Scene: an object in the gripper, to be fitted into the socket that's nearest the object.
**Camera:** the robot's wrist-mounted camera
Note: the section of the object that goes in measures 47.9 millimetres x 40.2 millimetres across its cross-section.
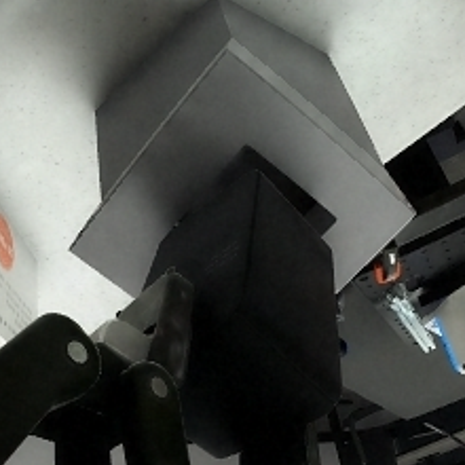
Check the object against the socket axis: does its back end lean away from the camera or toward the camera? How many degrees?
away, 9.1 degrees

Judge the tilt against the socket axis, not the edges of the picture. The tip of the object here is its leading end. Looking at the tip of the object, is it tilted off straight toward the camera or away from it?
Toward

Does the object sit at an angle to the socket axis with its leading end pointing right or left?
right

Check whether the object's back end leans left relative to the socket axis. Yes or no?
yes

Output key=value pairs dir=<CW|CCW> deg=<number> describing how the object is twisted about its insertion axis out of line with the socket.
dir=CW deg=9.3

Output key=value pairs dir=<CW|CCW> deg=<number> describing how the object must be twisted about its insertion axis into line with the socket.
dir=CCW deg=9.3

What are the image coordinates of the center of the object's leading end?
[245, 238]

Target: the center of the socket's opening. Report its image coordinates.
[246, 232]

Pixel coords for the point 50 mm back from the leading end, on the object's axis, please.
[232, 335]

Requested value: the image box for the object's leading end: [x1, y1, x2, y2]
[166, 166, 325, 299]

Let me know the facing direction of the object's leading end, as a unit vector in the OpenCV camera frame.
[0.12, -0.52, 0.84]

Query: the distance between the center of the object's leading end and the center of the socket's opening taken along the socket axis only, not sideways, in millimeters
4.6 mm

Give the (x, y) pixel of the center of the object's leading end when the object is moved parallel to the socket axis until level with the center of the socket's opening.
[245, 233]

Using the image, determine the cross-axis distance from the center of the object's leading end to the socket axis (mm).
0.4 mm
